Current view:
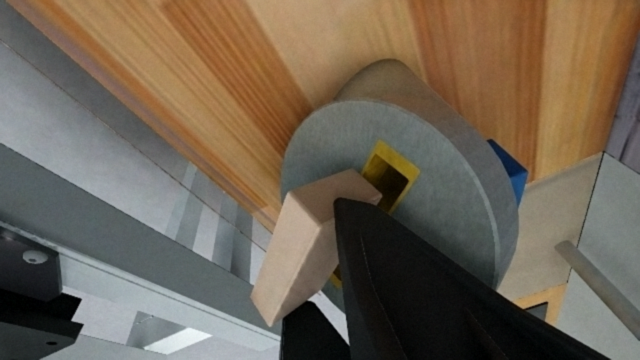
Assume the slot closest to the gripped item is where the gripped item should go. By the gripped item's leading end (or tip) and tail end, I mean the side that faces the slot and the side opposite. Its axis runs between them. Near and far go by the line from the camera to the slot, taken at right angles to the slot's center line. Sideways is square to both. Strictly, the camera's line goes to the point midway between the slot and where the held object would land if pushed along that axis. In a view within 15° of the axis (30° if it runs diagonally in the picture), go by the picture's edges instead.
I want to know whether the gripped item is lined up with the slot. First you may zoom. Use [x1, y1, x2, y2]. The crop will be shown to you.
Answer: [220, 90, 490, 360]
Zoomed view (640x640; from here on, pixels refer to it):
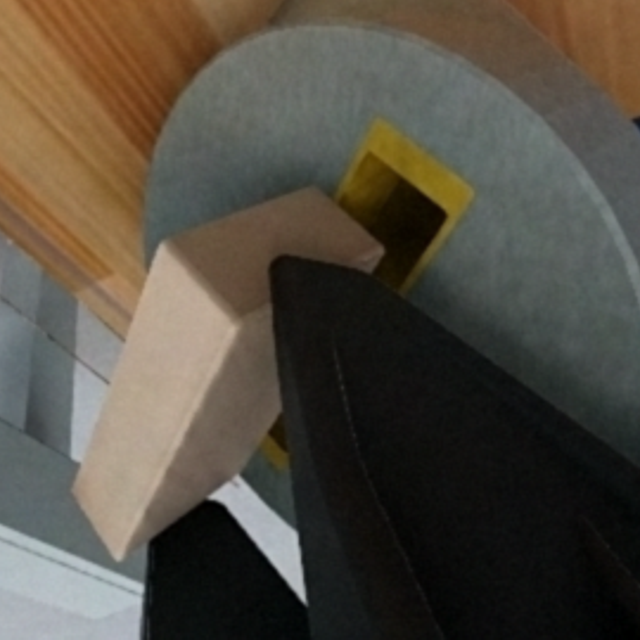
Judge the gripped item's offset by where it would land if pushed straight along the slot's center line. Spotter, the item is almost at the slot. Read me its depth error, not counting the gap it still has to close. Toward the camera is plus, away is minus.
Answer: -5.4 mm
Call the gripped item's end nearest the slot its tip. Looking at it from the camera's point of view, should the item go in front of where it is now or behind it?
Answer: front
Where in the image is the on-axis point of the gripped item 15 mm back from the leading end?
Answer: (206, 388)
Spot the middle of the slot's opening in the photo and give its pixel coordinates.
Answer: (321, 323)
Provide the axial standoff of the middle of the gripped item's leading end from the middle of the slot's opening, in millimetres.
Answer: 6.6
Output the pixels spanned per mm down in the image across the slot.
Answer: 6.3
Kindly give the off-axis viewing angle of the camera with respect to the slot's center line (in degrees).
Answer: 45
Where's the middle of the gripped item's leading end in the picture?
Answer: (274, 348)
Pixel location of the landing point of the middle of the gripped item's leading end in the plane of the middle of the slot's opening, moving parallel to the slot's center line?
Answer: (300, 332)
